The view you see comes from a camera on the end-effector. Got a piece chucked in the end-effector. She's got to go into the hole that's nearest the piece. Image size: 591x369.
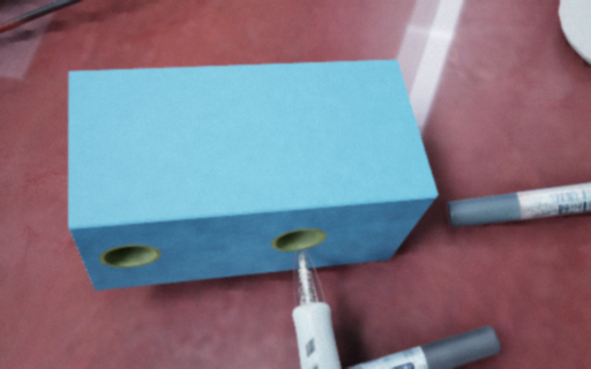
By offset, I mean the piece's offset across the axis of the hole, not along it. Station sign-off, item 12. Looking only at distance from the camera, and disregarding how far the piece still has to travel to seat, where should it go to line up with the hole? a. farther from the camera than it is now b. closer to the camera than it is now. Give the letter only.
b
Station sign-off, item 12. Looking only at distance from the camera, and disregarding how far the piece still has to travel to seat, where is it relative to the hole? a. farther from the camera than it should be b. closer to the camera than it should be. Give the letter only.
a
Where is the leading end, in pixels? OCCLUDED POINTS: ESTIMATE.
[300, 249]
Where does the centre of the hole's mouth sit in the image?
[298, 240]
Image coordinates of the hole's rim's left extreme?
[275, 244]
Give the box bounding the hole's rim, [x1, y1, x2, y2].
[275, 230, 322, 249]
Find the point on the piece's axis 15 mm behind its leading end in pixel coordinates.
[309, 299]
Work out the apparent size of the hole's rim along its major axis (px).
48
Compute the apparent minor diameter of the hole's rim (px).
18
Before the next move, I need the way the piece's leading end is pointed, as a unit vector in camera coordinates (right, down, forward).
[-0.16, -0.89, 0.42]
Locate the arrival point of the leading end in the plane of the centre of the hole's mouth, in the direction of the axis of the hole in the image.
[300, 246]
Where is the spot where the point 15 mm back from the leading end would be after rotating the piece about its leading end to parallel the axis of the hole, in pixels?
[309, 298]
